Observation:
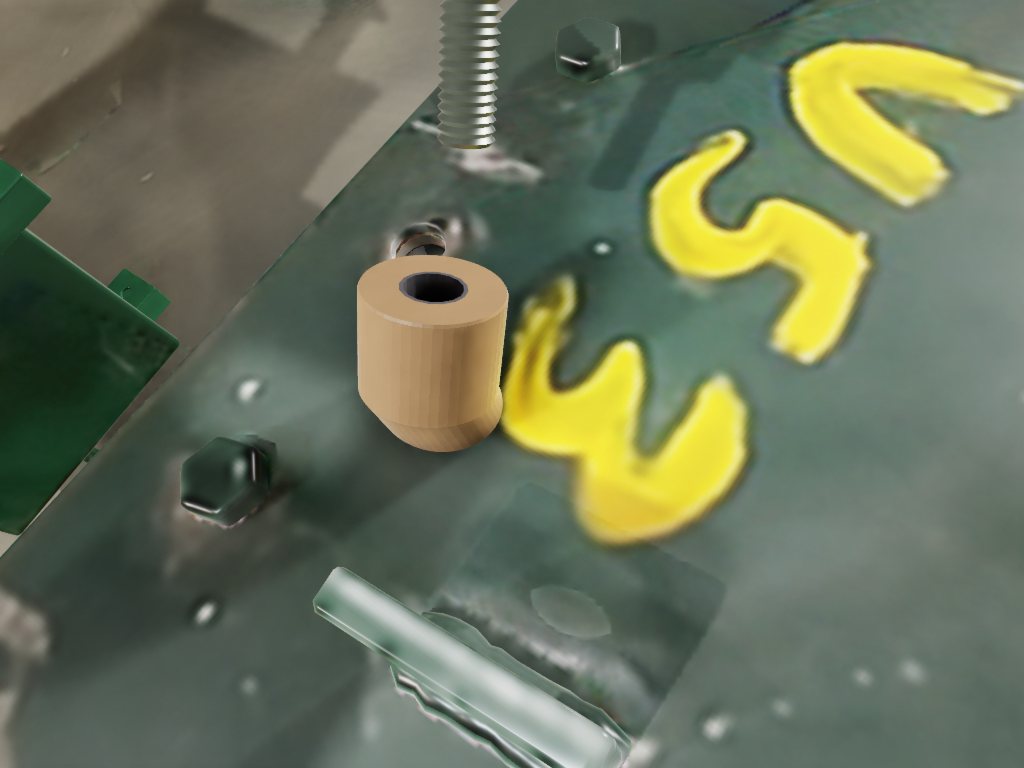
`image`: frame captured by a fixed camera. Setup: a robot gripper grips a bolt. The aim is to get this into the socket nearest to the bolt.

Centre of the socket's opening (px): (433, 287)
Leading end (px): (466, 143)
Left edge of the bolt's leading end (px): (436, 142)
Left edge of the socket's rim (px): (402, 285)
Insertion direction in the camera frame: [-0.10, 0.82, 0.56]
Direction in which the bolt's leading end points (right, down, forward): [-0.06, 0.87, 0.48]
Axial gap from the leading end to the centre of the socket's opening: 27.2 mm
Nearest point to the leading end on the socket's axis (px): (441, 137)
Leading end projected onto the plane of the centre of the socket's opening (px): (456, 294)
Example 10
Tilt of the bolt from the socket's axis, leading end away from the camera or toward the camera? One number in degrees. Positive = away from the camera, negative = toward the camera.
-5.4
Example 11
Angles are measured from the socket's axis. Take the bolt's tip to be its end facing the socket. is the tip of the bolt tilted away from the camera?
no
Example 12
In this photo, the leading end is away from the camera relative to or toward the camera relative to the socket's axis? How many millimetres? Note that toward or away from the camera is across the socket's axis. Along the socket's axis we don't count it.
Toward, 2.1 mm
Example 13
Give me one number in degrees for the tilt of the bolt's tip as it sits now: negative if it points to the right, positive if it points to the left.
-1.9°
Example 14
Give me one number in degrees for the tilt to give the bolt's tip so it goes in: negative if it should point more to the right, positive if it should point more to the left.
+1.9°
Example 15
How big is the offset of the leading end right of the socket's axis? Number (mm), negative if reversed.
4.1
